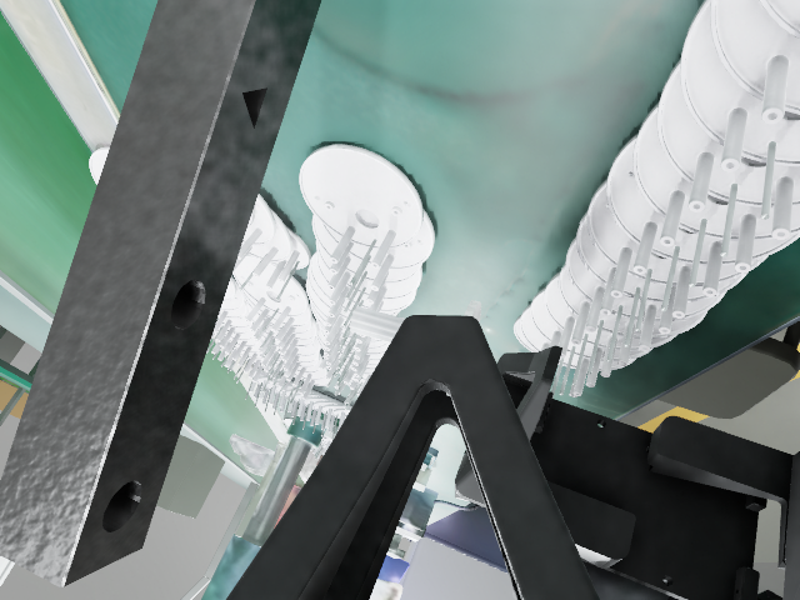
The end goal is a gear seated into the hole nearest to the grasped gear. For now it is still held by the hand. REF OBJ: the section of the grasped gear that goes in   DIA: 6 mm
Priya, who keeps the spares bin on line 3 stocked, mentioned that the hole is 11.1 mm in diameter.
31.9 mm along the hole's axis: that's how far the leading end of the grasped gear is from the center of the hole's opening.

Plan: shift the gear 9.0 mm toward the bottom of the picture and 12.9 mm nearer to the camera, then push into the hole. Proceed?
Not yet. Swing the gear's back end 3 degrees toward the bottom of the picture, pivoting on its leading end. Then make that move, and push it straight in.
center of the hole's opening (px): (188, 304)
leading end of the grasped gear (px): (354, 318)
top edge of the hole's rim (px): (198, 280)
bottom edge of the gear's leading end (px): (351, 331)
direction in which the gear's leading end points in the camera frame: [-0.94, -0.24, 0.25]
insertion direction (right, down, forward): [-0.92, -0.30, 0.25]
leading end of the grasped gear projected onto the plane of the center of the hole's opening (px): (232, 277)
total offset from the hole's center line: 15.7 mm
